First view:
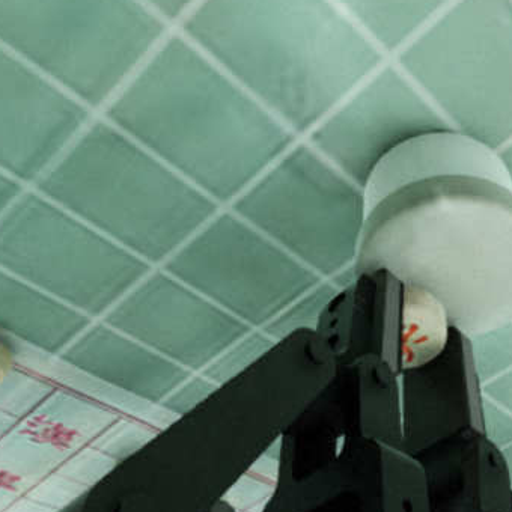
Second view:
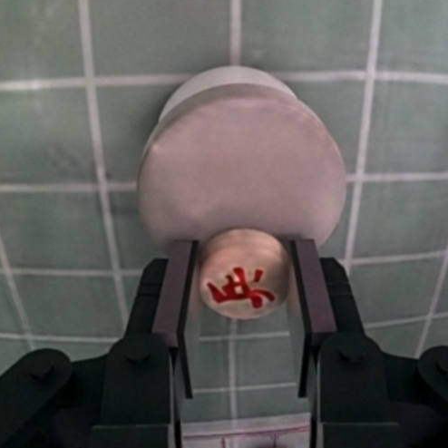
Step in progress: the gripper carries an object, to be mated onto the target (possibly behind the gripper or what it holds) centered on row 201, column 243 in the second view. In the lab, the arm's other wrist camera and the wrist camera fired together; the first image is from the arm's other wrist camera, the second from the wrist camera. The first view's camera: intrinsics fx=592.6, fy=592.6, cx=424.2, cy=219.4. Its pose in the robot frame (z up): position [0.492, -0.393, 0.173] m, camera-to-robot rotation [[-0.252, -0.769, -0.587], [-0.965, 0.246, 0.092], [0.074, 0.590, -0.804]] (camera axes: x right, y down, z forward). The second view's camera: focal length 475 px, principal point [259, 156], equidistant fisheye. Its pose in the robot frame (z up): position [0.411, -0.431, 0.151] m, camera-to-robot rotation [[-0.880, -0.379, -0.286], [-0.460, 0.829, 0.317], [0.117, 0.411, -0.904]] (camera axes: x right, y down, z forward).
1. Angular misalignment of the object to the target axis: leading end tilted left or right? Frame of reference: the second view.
right
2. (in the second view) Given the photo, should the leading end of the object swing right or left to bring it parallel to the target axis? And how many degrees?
left, 5°
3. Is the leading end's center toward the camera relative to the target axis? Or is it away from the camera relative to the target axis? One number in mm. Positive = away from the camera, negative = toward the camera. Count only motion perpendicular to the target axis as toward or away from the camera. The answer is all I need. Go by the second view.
18.8
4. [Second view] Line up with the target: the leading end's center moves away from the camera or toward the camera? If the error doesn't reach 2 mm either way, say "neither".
toward
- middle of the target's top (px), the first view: [451, 279]
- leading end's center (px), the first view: [403, 316]
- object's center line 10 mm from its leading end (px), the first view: [403, 339]
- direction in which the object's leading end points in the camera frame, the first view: [-0.01, -0.54, 0.84]
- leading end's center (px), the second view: [244, 263]
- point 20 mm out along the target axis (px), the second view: [251, 245]
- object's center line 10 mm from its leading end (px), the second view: [244, 287]
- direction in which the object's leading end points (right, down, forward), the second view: [-0.03, -0.42, 0.91]
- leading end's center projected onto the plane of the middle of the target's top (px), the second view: [243, 260]
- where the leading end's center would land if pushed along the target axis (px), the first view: [403, 312]
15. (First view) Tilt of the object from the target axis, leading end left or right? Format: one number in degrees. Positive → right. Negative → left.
3
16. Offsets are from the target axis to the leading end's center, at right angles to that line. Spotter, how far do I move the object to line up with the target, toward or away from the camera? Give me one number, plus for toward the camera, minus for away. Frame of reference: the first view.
+11.3 mm
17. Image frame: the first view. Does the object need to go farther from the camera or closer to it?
Closer to the camera, by 11.3 mm.
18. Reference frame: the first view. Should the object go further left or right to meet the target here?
right
